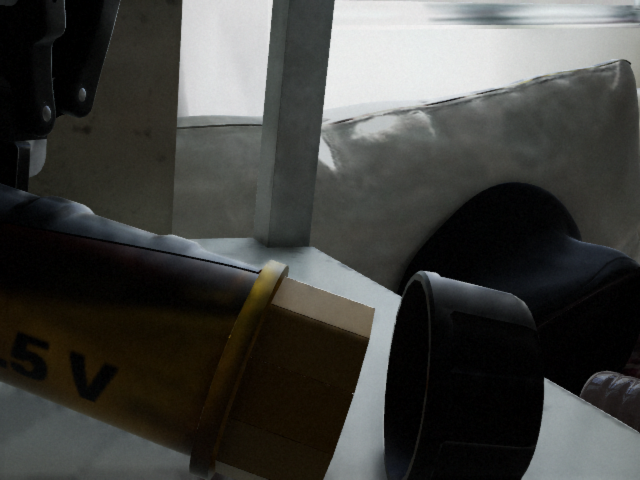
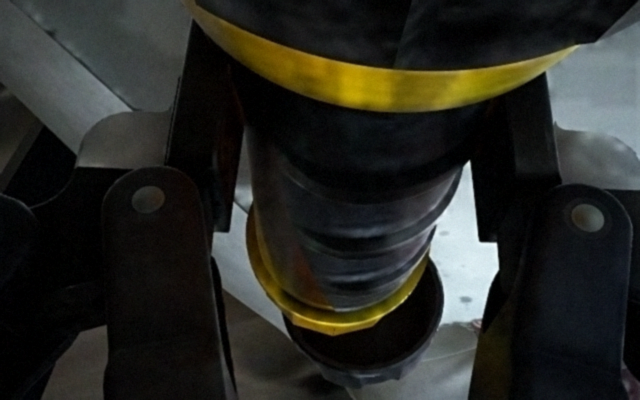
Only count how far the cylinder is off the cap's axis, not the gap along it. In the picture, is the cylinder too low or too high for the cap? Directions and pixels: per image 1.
It's too low in the picture.
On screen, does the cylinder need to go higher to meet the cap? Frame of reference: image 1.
Yes
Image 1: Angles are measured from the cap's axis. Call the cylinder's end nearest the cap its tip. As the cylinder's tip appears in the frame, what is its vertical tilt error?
Tip tilted down
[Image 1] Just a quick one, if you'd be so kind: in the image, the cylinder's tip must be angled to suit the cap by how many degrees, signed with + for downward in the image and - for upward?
-11°
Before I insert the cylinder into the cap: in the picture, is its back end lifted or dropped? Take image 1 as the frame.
Lifted
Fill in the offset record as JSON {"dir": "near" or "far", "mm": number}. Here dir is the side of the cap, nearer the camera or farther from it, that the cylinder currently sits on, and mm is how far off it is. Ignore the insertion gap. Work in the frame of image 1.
{"dir": "near", "mm": 5.6}
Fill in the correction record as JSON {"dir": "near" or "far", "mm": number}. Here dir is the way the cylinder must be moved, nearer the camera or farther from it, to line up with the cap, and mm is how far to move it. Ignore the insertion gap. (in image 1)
{"dir": "far", "mm": 5.6}
